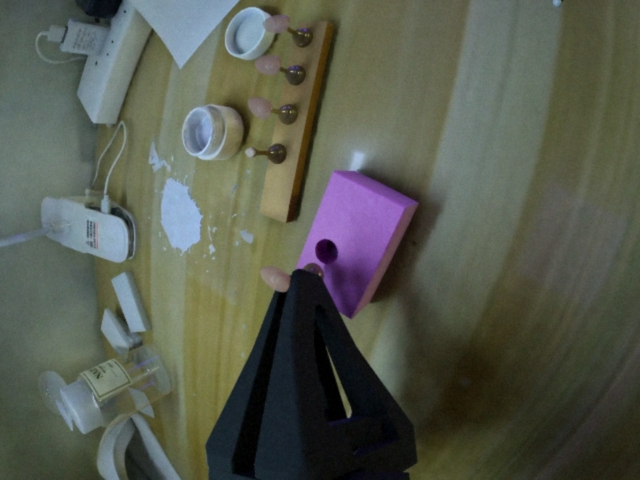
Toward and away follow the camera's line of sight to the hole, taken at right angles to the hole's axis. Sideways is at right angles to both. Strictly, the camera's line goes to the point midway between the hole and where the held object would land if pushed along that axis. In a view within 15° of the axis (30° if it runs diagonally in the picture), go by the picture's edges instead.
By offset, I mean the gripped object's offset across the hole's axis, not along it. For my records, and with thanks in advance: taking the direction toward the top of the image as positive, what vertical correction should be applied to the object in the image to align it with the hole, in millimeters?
+7 mm
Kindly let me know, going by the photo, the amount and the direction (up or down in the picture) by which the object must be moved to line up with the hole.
Up, 7 mm
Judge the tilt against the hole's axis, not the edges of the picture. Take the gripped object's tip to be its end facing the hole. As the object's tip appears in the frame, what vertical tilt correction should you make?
Tip tilted up
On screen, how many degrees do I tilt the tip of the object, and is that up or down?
13°, up
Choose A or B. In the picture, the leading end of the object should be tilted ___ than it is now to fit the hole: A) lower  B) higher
B
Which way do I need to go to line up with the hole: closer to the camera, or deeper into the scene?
Closer to the camera.
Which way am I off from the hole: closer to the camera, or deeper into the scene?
Deeper into the scene.
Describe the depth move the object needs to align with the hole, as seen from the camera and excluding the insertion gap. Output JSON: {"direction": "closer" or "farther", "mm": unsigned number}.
{"direction": "closer", "mm": 5}
